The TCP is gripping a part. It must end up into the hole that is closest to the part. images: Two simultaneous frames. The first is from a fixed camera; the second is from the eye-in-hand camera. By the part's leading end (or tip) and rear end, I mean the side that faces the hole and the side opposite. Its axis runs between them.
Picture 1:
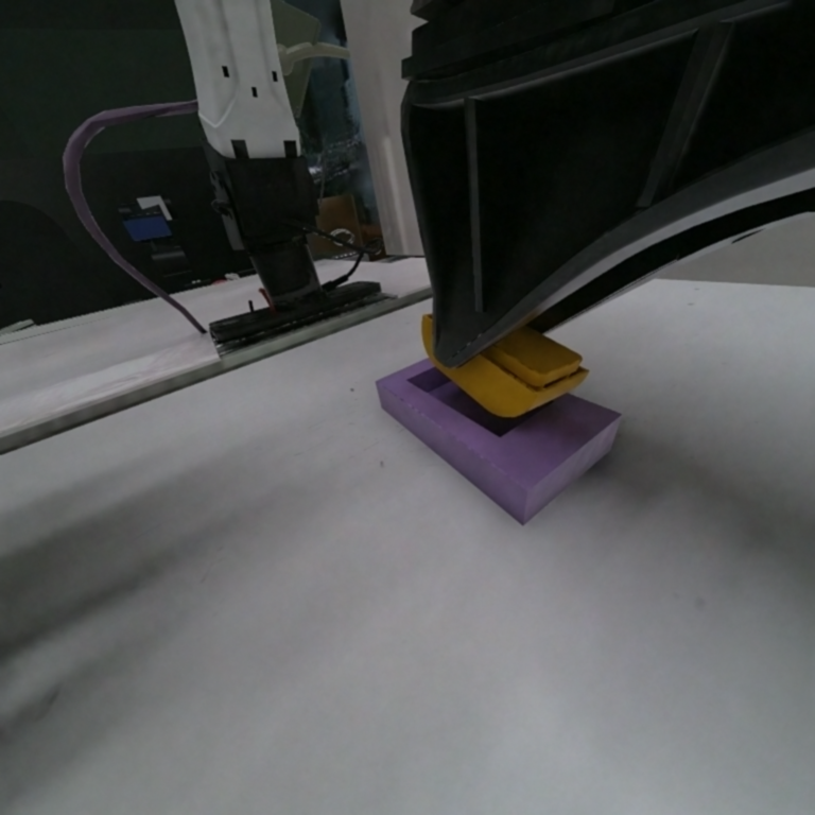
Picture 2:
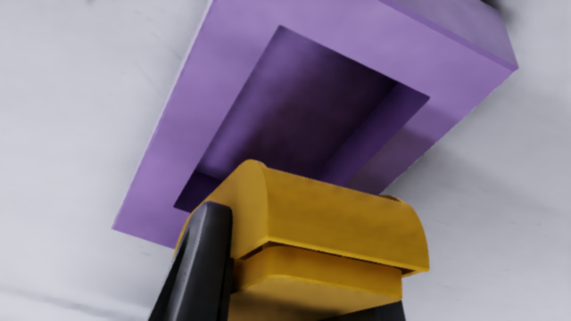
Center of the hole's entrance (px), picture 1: (471, 389)
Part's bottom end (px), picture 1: (485, 377)
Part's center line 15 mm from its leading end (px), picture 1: (495, 348)
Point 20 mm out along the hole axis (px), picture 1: (469, 351)
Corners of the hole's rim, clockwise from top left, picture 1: (405, 380), (452, 358), (554, 401), (499, 437)
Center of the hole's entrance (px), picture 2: (282, 160)
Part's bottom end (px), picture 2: (279, 204)
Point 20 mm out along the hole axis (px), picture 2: (273, 233)
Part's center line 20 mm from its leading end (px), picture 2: (272, 291)
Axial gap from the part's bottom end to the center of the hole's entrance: 7.5 mm
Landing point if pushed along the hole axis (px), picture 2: (282, 179)
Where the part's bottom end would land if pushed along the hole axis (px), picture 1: (485, 391)

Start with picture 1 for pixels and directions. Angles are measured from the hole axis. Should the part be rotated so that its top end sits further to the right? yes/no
no

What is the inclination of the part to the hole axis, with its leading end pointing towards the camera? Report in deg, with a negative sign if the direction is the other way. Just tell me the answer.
-4

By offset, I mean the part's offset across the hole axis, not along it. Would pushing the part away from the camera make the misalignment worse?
No

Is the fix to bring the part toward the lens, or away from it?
Away from the lens, 2.4 mm.

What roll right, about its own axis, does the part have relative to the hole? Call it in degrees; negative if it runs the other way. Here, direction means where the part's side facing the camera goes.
-1

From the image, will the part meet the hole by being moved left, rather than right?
Yes

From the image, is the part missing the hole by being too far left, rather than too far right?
No

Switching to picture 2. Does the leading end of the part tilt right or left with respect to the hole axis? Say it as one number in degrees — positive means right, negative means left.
-3
